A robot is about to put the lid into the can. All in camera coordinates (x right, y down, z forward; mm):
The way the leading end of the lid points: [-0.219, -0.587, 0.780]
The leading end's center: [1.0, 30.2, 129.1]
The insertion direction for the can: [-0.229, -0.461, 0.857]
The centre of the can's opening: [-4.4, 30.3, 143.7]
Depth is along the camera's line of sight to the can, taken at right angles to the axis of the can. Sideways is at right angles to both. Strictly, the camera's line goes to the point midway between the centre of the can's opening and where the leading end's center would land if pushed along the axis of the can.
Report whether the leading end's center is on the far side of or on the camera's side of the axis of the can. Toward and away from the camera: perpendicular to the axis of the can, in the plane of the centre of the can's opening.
Camera's side
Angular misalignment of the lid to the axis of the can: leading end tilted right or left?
Right
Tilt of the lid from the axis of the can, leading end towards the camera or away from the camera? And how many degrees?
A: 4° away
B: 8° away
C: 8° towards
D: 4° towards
C
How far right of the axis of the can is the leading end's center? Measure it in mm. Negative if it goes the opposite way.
+3.9
